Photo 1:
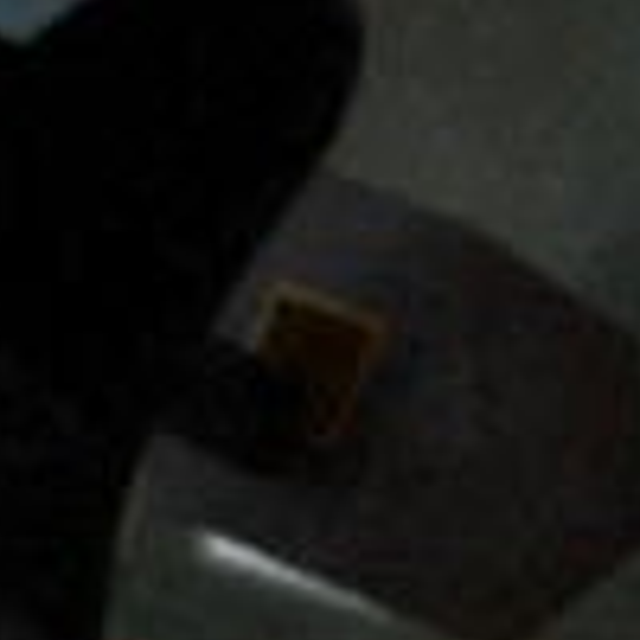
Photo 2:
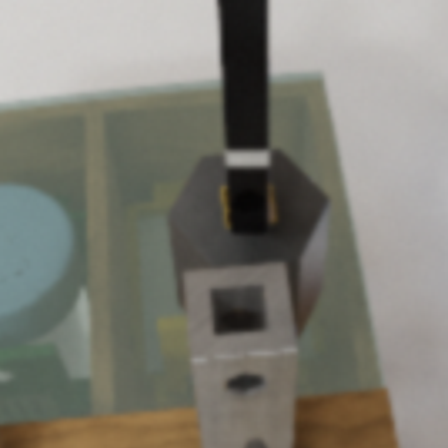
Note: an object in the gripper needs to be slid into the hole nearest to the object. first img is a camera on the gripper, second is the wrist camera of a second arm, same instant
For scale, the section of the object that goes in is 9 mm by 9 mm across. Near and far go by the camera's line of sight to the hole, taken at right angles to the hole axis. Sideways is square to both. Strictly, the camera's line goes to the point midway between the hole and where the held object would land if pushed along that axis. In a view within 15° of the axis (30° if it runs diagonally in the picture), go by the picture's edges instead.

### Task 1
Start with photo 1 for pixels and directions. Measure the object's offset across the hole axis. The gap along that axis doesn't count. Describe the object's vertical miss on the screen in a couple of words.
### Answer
Too far down

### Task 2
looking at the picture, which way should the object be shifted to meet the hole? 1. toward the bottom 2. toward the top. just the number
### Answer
2

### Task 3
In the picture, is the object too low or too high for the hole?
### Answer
It's too low in the picture.

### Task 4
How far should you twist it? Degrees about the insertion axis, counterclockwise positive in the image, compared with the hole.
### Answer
+6.5

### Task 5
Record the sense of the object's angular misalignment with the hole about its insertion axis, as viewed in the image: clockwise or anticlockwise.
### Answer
clockwise
